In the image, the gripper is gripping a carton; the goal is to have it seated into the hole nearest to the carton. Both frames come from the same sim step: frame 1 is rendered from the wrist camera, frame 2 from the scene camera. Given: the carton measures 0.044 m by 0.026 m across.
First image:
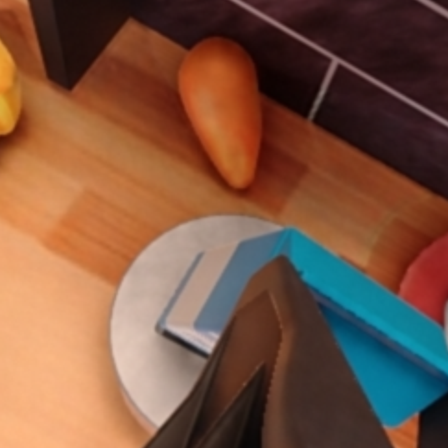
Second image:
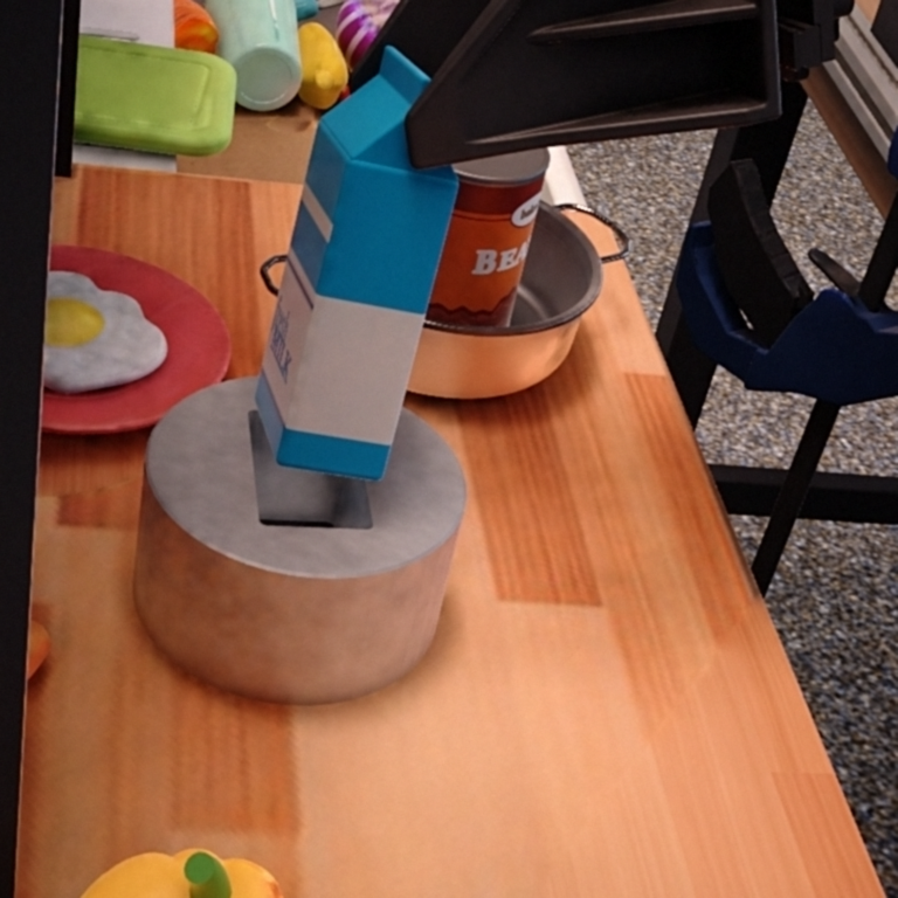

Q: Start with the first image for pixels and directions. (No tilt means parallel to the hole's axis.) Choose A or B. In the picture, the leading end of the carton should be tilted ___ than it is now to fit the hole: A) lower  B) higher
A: A
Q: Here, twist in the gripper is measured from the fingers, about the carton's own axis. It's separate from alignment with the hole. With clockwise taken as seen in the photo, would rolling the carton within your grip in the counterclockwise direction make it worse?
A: No
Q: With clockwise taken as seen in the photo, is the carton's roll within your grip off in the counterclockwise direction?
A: No
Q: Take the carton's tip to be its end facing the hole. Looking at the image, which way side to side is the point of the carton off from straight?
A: Left
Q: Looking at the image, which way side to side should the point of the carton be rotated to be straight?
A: Right
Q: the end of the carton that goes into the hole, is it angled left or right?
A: left
